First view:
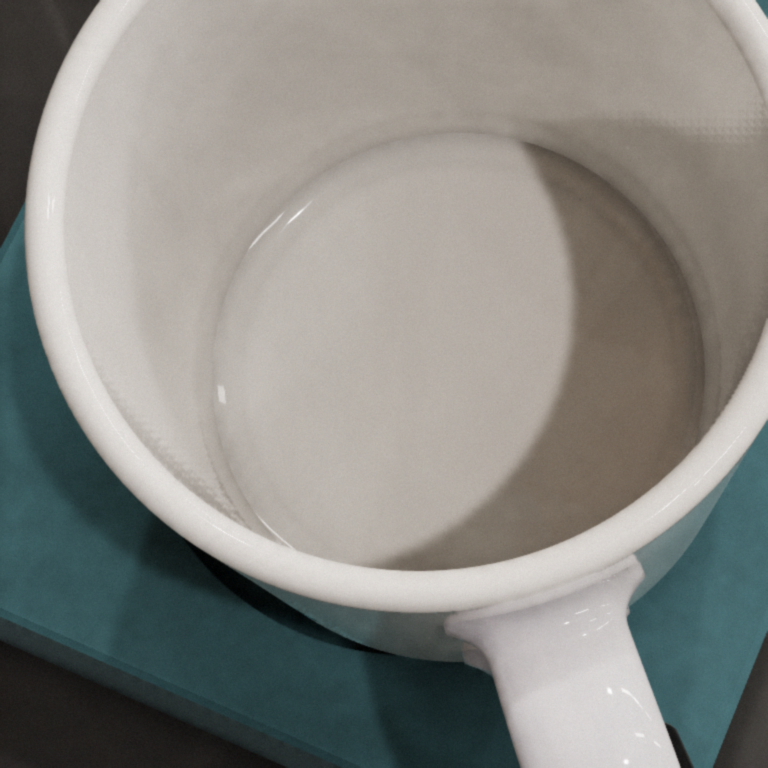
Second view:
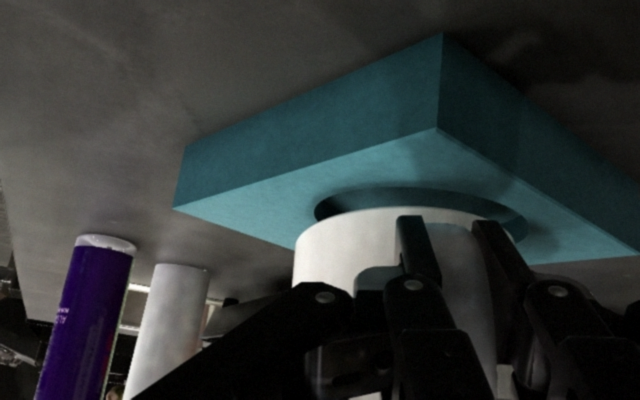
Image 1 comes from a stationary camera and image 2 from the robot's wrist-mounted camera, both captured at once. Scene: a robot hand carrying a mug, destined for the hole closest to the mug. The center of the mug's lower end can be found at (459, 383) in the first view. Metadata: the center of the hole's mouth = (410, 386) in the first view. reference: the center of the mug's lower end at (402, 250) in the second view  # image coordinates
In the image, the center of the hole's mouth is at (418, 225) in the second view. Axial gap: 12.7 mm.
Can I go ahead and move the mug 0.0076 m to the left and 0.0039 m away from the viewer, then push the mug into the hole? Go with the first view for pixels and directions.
No. Tilt the mug's rear end 3° to the right and 7° away from the viewer, pivoting on its leading end. Then make that move, and guide it straight in.
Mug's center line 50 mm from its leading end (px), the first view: (443, 316)
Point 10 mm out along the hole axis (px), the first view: (409, 366)
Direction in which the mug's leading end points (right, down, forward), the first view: [0.08, 0.18, 0.98]
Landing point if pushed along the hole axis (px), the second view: (405, 219)
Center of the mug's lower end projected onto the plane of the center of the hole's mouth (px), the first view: (460, 408)
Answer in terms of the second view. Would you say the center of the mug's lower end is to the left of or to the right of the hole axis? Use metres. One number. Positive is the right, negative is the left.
-0.0054
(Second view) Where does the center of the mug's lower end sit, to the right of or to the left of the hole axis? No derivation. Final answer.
Left
